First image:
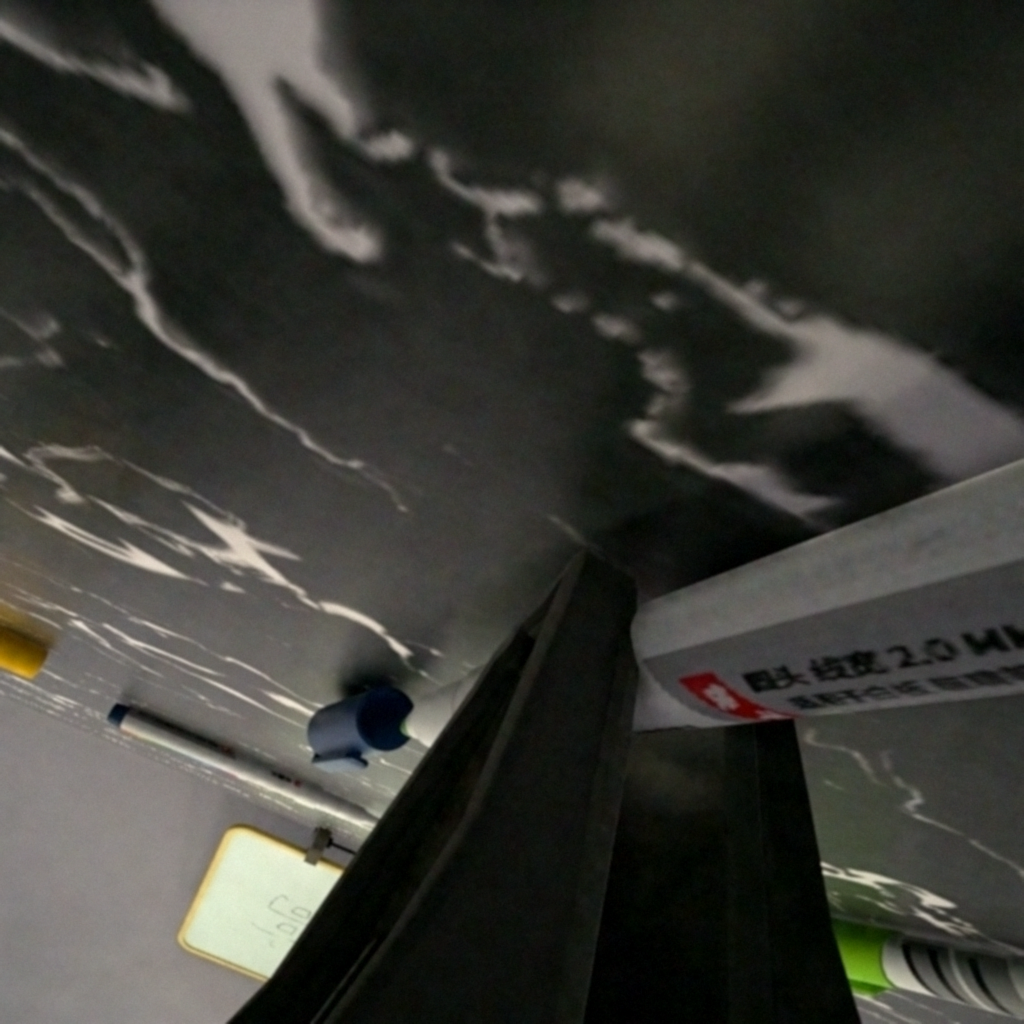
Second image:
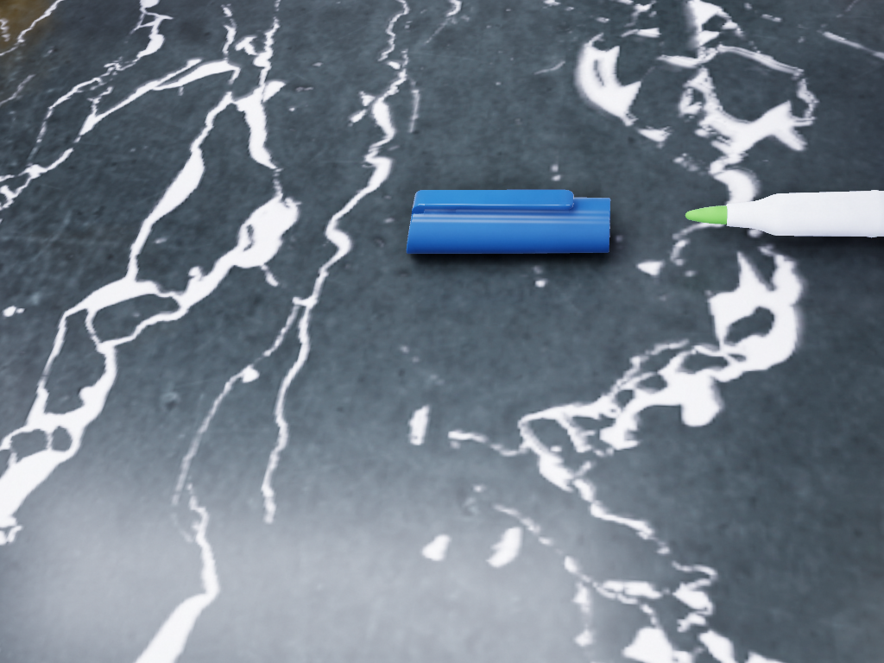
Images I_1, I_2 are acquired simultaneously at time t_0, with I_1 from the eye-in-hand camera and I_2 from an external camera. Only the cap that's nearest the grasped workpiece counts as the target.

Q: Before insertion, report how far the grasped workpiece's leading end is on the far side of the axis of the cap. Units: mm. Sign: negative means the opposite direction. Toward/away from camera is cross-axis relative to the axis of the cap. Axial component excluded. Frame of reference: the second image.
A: -1.8
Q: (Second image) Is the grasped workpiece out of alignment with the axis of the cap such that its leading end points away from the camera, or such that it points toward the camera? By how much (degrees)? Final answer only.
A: 0.4° toward
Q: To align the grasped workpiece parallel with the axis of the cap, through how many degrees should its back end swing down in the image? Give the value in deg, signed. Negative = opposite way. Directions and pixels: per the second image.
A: 0.5
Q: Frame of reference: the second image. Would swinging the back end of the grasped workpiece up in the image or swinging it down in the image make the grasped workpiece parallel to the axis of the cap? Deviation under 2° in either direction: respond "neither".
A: neither
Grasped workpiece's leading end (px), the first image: (404, 727)
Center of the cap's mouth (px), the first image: (387, 718)
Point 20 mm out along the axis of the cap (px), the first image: (423, 709)
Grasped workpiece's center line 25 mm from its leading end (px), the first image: (459, 714)
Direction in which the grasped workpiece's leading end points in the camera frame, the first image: [-0.39, 0.29, 0.87]
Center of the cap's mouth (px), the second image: (609, 225)
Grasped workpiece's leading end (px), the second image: (685, 215)
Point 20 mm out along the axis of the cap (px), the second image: (714, 225)
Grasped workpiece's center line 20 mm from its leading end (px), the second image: (794, 214)
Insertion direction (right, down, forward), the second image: [-0.98, -0.02, 0.18]
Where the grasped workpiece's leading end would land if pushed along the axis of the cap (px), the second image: (609, 215)
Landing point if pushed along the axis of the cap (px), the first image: (379, 733)
